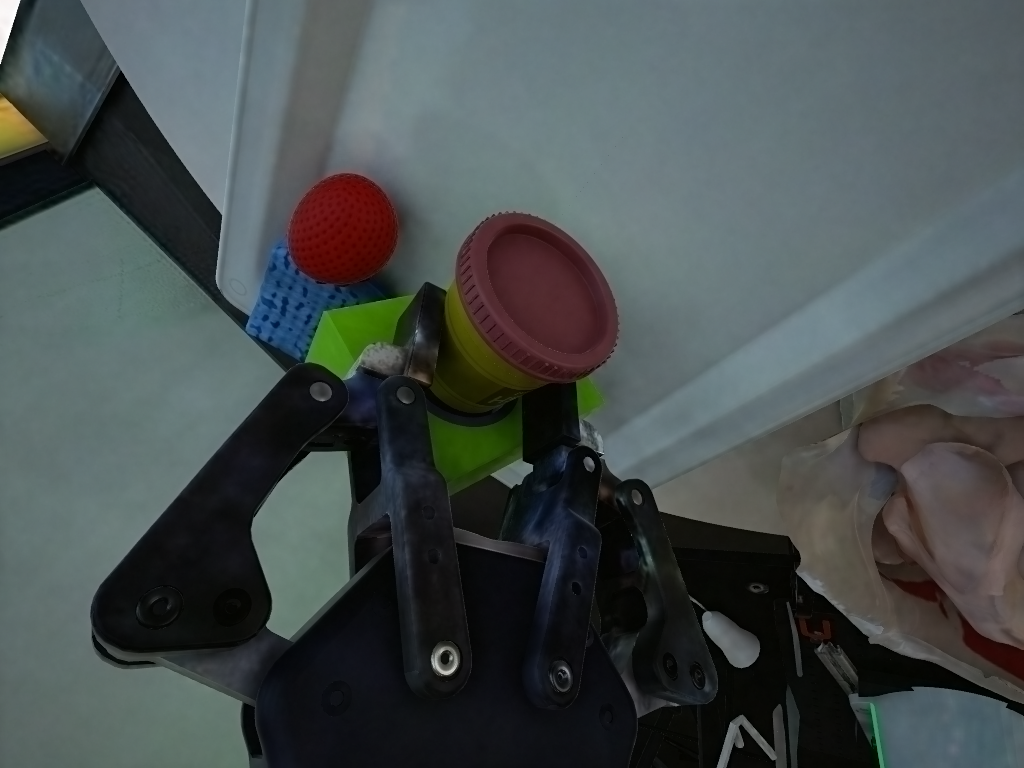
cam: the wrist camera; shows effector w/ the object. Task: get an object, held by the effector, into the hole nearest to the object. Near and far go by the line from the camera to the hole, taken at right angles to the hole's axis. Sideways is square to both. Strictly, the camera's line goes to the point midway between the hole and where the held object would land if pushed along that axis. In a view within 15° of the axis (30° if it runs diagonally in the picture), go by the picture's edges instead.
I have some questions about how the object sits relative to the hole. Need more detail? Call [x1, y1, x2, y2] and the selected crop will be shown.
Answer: [340, 90, 640, 390]
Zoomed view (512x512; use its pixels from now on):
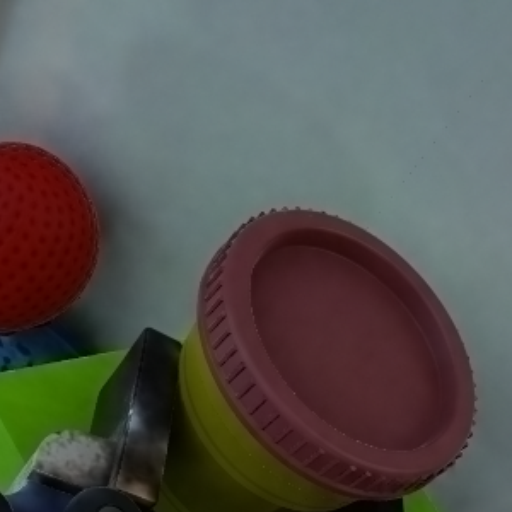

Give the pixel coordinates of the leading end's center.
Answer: (213, 469)

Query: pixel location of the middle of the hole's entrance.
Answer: (205, 467)

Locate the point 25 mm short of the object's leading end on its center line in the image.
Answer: (277, 411)

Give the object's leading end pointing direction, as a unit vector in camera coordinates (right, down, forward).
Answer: [-0.54, 0.40, 0.74]

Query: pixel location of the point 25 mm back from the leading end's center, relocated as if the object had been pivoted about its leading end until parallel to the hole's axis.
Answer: (270, 399)

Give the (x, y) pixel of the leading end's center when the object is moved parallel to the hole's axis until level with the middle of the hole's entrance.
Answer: (207, 477)

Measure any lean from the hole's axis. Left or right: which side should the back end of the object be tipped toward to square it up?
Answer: Left

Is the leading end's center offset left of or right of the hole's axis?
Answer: right

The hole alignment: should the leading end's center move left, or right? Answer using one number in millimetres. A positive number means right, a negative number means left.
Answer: -1.6

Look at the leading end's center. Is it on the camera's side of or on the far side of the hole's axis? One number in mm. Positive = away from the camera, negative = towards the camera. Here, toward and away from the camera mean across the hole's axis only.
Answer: -1.7

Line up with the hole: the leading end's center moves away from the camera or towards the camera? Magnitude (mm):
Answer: 1.7 mm away

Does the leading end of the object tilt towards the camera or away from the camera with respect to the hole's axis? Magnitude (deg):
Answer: 3 degrees away

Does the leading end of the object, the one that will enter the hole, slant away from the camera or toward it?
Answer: away
